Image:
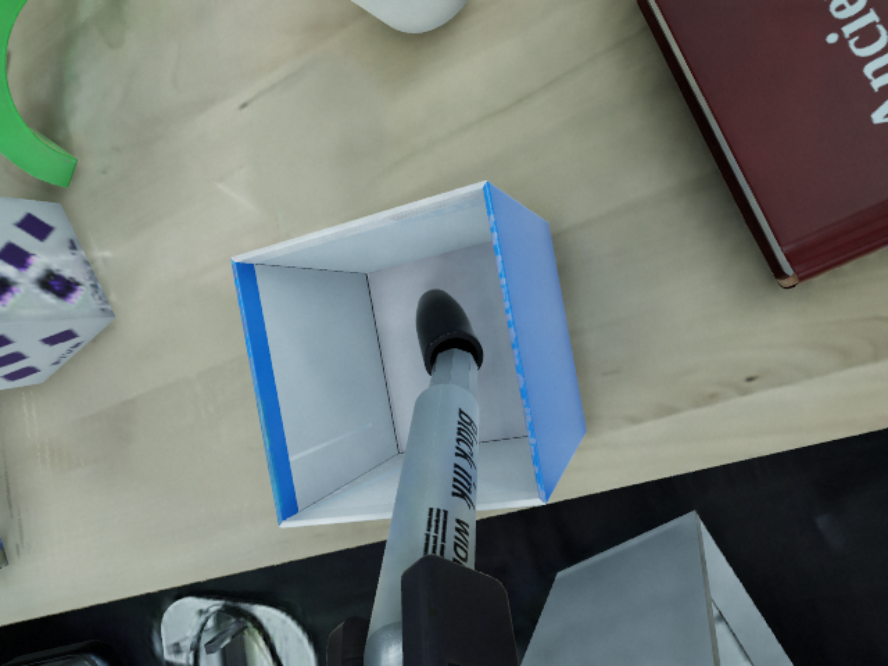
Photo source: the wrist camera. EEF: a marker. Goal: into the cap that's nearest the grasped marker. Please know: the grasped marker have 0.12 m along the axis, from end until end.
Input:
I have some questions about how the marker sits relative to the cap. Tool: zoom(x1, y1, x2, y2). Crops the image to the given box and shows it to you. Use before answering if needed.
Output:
zoom(390, 300, 580, 490)
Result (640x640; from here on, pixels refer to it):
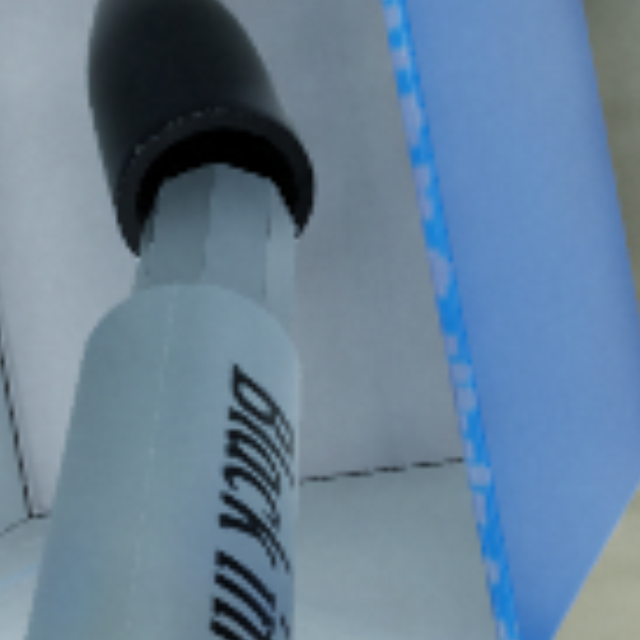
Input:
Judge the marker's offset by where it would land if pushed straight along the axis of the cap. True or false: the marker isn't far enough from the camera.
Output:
False
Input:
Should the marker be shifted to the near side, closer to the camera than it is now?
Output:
Yes
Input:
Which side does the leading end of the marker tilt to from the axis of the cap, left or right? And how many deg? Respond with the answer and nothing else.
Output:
right, 13°
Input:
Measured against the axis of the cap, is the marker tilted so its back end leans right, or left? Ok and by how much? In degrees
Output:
left, 13°
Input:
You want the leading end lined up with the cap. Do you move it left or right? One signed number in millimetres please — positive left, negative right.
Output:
-0.7
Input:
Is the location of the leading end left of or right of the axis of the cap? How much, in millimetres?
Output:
left, 0.7 mm
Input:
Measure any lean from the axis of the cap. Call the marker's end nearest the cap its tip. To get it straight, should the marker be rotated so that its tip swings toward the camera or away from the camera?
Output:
Toward the camera
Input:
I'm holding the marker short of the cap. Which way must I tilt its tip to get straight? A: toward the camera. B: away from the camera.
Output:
A
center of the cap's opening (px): [217, 200]
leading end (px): [219, 228]
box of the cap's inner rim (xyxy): [136, 127, 296, 270]
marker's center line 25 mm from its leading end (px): [204, 360]
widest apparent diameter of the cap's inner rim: 163 px
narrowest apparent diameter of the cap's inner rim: 139 px
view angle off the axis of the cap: 32°
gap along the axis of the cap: 3.1 mm
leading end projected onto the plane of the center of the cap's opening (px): [214, 214]
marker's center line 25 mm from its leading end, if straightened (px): [264, 360]
